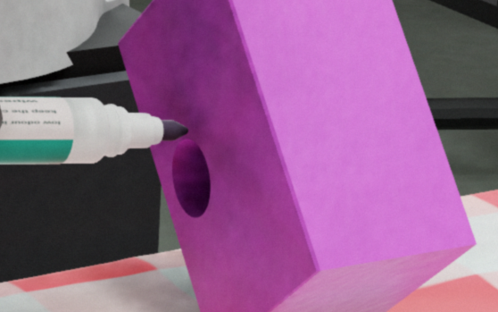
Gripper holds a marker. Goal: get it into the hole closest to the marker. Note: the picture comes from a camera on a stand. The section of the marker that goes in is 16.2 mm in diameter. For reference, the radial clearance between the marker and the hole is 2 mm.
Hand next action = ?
Swing the marker's tail end 6.4 degrees toward the bottom of the picture, pivoting on its leading end. Shift the marker 0.012 m toward the bottom of the picture and 0.004 m to the far side. Then slide it straight in.
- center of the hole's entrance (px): (191, 178)
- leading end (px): (187, 130)
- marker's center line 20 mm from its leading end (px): (117, 130)
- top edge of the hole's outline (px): (185, 139)
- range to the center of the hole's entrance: 58.6 cm
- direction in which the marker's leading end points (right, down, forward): [0.84, -0.01, 0.53]
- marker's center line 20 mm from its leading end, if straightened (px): (116, 139)
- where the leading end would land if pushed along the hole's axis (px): (192, 129)
